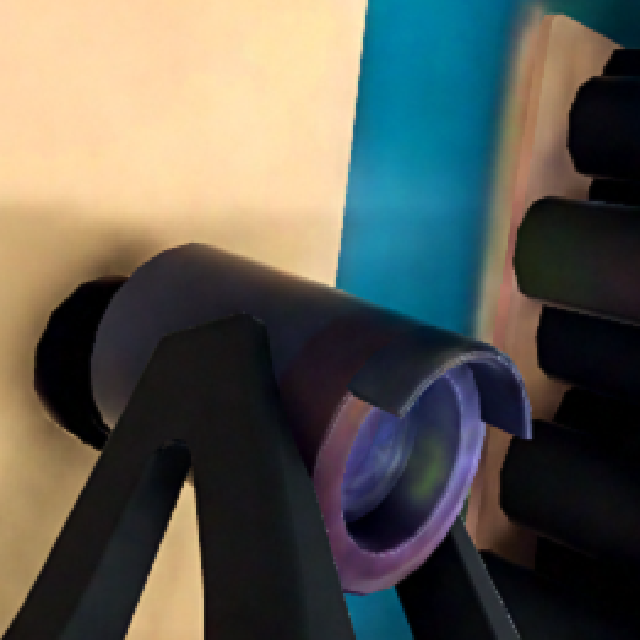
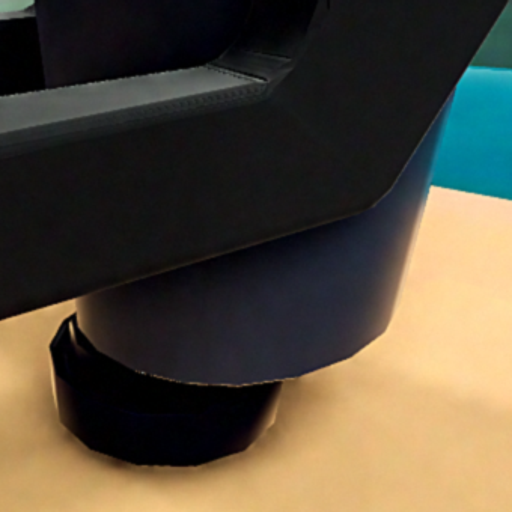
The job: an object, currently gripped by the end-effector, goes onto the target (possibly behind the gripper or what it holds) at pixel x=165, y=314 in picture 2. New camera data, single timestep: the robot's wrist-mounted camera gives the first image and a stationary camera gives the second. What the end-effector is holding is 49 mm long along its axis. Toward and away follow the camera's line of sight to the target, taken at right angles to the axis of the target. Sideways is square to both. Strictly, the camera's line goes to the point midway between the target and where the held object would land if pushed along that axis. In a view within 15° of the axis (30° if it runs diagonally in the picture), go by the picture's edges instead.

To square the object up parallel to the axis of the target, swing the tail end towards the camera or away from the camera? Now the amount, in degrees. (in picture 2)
away, 2°

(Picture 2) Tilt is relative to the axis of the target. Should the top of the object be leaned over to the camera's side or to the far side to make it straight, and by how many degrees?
To the far side, 2 degrees.

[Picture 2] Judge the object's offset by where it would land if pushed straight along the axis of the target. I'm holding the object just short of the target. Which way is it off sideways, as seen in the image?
Right.

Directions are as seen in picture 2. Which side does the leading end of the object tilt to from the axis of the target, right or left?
right

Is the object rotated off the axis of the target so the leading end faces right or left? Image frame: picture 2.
right
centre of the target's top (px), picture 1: (148, 373)
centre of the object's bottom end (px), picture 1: (180, 343)
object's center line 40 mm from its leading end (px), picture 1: (386, 451)
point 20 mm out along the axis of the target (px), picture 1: (241, 413)
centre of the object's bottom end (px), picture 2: (224, 295)
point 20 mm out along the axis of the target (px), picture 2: (176, 109)
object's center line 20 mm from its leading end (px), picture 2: (234, 83)
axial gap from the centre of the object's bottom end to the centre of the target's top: 1.6 mm
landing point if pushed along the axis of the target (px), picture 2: (222, 309)
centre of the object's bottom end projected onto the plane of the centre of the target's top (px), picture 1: (173, 341)
